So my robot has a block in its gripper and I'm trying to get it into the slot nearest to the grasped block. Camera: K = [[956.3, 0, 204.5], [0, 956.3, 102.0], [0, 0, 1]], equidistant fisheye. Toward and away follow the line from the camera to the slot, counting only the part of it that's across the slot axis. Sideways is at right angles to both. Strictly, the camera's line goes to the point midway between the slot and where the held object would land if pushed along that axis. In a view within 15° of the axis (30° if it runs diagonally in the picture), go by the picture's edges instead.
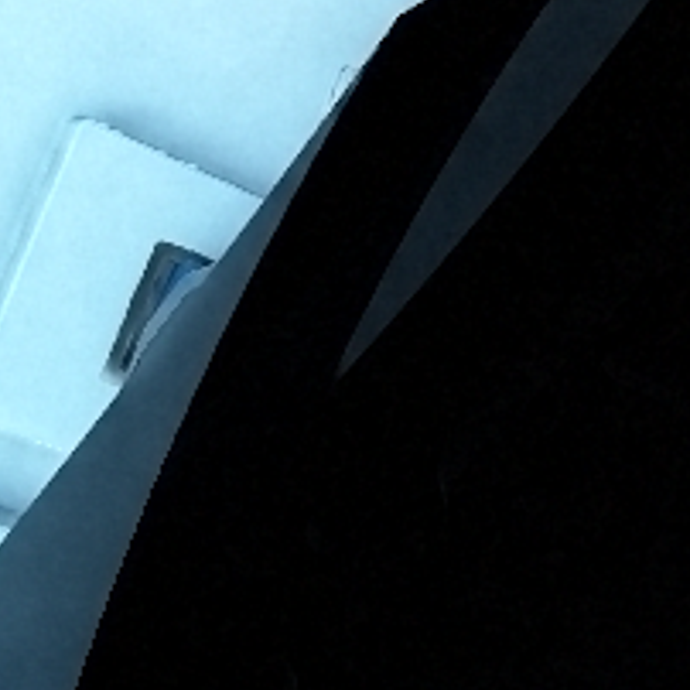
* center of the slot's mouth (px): (162, 321)
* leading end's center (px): (167, 324)
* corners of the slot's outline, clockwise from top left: (165, 256), (205, 273), (159, 384), (118, 369)
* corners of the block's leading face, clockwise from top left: (175, 264), (210, 280), (159, 383), (124, 368)
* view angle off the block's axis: 17°
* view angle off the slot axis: 21°
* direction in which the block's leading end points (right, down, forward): [-0.27, 0.05, 0.96]
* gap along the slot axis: 1 mm
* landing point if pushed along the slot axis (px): (164, 322)

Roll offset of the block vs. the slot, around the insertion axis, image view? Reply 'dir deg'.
cw 3

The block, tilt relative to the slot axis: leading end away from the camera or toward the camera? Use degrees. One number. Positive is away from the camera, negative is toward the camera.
+5
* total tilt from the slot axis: 5°
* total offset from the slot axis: 0 mm
